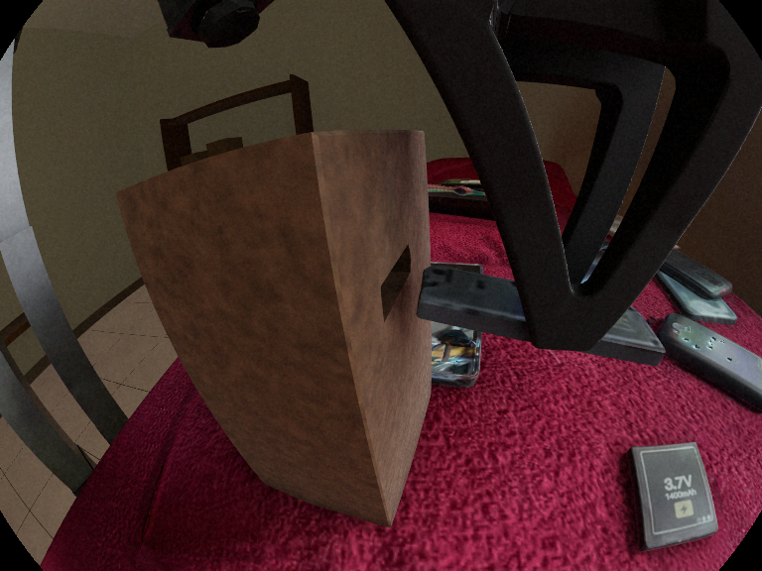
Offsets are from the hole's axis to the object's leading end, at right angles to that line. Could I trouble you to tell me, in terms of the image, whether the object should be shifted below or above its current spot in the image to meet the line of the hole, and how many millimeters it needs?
Above, 1.9 mm
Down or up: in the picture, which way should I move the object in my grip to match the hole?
up
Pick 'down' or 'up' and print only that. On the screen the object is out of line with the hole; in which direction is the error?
down
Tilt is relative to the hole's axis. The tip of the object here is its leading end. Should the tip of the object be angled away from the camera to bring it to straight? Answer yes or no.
yes
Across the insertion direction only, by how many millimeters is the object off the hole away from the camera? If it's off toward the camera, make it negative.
+1.5 mm
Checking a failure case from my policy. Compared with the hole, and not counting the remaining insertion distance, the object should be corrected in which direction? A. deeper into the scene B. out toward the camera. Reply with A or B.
B
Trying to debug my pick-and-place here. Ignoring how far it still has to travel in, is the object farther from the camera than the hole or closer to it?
Farther
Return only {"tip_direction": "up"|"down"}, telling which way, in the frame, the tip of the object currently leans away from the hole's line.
{"tip_direction": "up"}
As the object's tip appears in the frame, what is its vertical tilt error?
Tip tilted up
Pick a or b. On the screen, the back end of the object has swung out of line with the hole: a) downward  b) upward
a
